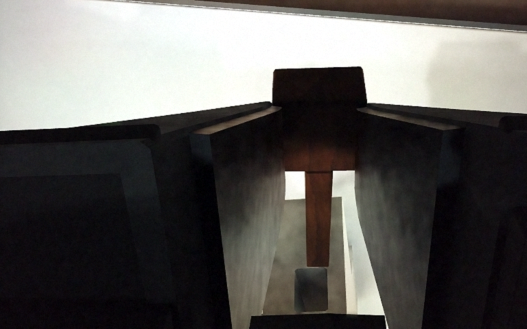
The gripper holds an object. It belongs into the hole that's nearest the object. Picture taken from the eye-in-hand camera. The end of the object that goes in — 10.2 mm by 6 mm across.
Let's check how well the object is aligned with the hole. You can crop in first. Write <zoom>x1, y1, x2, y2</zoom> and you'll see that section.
<zoom>200, 79, 450, 329</zoom>
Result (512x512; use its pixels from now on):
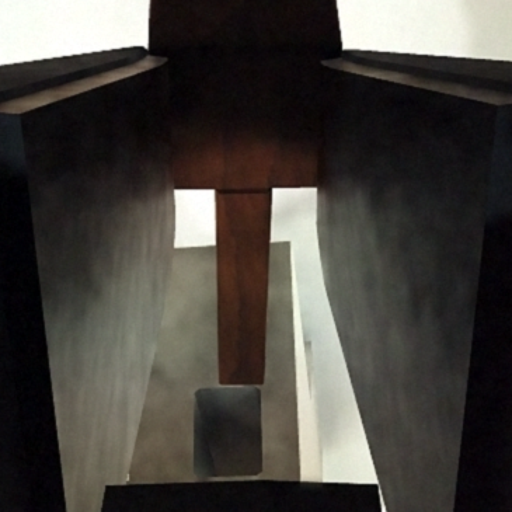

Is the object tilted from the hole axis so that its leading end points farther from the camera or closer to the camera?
Closer

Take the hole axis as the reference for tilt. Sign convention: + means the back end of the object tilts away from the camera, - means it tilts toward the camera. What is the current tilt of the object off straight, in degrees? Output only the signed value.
+5

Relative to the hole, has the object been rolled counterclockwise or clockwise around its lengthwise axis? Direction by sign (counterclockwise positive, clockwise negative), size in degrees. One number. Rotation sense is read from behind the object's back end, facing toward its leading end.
1

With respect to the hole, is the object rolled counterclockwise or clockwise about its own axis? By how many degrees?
Counterclockwise, 1 deg

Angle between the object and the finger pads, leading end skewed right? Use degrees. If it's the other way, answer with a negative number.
0

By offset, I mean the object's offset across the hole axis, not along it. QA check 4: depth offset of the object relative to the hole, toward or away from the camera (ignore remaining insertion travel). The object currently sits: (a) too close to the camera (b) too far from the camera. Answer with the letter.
a

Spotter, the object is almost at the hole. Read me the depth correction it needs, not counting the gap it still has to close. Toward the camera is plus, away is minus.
-3 mm

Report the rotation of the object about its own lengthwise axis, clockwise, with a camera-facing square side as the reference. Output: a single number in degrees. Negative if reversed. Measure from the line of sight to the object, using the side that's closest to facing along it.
-2

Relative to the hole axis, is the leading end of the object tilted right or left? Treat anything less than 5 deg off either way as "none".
Left

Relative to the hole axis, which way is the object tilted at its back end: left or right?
Right
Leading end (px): (240, 369)
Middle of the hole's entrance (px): (227, 430)
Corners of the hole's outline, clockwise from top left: (194, 388), (260, 385), (262, 475), (193, 477)
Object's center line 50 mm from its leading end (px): (242, 86)
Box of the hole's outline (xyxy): [193, 385, 262, 477]
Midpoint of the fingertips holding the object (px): (241, 69)
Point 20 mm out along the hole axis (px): (211, 364)
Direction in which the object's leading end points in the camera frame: [0.06, 0.69, 0.72]
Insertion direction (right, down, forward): [0.17, 0.61, 0.78]
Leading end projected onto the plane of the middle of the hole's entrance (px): (255, 442)
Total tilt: 8 deg
